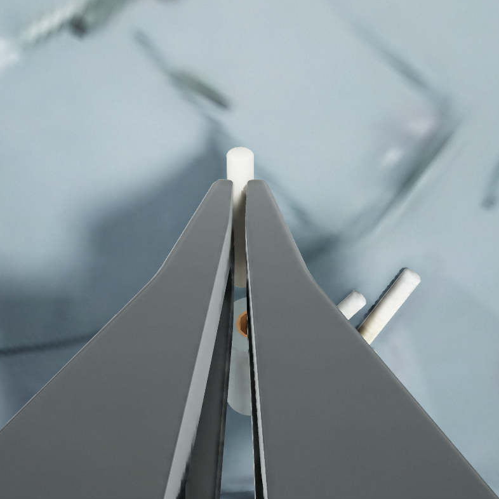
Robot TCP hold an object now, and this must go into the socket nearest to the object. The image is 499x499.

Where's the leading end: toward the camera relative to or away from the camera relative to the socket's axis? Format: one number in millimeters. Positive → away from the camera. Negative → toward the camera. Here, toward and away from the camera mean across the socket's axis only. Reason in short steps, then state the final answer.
Leading end at (242, 281), socket at (251, 323)
Gap along the axis ≈ 22.7 mm
Pushed straight in, it lands at (242, 335)
Its miss has a component of 11.5 px toward the camera
Scale that way ≈ 4.17 px/mm
Offset = 11.5 / 4.17 = 2.8 mm
Answer: -2.8

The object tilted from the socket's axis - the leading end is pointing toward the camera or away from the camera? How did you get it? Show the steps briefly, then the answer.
Leading end at (242, 281)
20 mm back along its center line: (240, 192)
If it were straight, that would be at (241, 219)
The difference has a component of 31.4 px away from the camera
At about 4.68 px/mm, that's 31.4 / 4.68 = 6.7 mm
Its tail end leans asin(6.7 / 20) = 20° that way, so its leading end points toward the camera
Answer: Toward

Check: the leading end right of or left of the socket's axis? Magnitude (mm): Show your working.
Leading end at (242, 281), socket at (251, 323)
Gap along the axis ≈ 22.7 mm
Pushed straight in, it lands at (242, 335)
Its miss has a component of 9.4 px left
Scale that way ≈ 4.58 px/mm
Offset = 9.4 / 4.58 = 2.1 mm
Answer: Left, 2.1 mm

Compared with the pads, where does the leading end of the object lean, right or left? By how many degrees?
0°

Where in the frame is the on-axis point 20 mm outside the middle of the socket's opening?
(252, 276)

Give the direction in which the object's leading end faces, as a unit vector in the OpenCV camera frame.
[0.00, 0.84, 0.54]

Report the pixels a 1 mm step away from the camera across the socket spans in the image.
4.1

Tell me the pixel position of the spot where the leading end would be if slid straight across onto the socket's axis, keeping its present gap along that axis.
(252, 269)
